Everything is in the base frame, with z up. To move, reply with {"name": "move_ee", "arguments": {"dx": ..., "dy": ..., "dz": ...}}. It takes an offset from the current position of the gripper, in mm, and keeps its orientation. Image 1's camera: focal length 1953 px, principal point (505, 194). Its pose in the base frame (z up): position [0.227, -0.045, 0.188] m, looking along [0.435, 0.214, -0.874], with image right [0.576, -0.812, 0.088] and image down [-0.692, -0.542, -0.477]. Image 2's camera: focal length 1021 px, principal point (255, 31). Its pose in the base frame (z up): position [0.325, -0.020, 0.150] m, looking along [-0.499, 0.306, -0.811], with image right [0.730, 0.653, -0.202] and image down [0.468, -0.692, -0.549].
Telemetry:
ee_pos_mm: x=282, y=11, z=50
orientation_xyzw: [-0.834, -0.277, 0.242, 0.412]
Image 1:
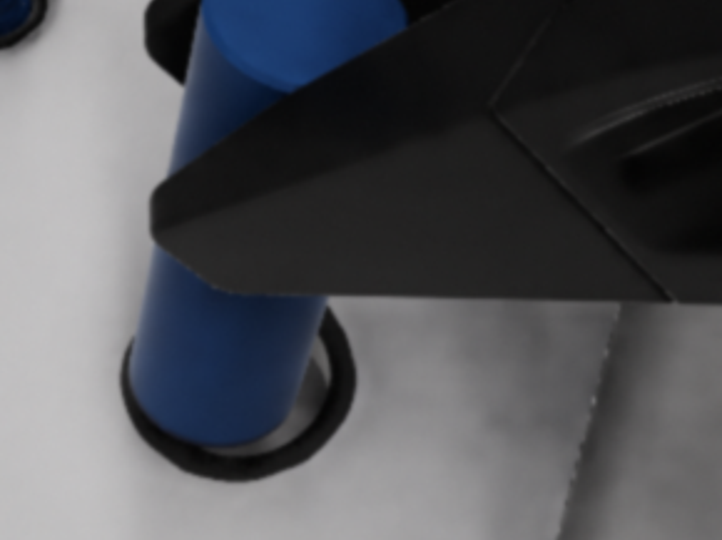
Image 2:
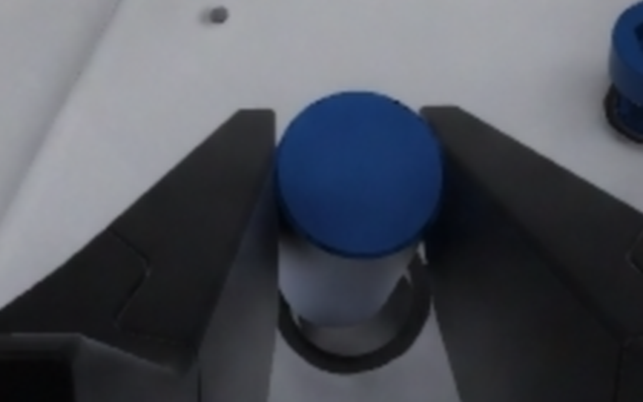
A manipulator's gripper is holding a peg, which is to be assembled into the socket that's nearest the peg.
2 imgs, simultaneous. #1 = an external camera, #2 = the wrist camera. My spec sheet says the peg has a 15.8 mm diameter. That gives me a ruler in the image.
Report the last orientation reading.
[-0.834, -0.277, 0.242, 0.412]

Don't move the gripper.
{"name": "move_ee", "arguments": {"dx": 0, "dy": 0, "dz": 0}}

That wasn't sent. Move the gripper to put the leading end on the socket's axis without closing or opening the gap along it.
{"name": "move_ee", "arguments": {"dx": 3, "dy": -1, "dz": 0}}
